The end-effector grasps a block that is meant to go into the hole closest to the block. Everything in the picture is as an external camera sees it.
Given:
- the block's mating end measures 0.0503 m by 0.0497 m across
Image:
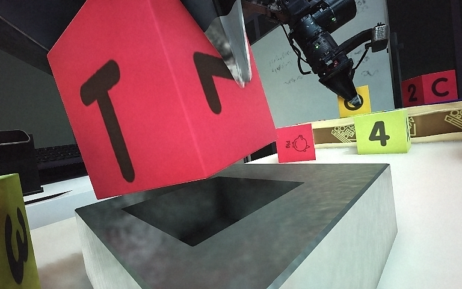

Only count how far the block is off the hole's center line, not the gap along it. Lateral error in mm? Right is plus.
-3.7 mm
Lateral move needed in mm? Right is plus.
3.7 mm
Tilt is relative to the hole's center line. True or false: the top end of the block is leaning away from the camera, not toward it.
True
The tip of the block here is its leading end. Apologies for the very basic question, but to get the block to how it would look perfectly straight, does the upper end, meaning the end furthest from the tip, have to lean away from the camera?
No
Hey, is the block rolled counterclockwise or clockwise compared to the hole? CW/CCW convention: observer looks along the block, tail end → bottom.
Counterclockwise
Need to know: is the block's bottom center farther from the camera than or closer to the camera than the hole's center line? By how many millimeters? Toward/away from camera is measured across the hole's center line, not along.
0.4 mm closer
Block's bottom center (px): x=196, y=166
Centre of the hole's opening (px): x=211, y=195
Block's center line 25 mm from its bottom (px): x=175, y=102
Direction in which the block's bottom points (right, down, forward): [0.30, 0.95, 0.04]
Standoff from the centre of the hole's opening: 11.9 mm
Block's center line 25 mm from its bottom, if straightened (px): x=185, y=100
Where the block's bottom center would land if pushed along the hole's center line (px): x=201, y=198
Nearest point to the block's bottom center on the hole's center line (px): x=206, y=165
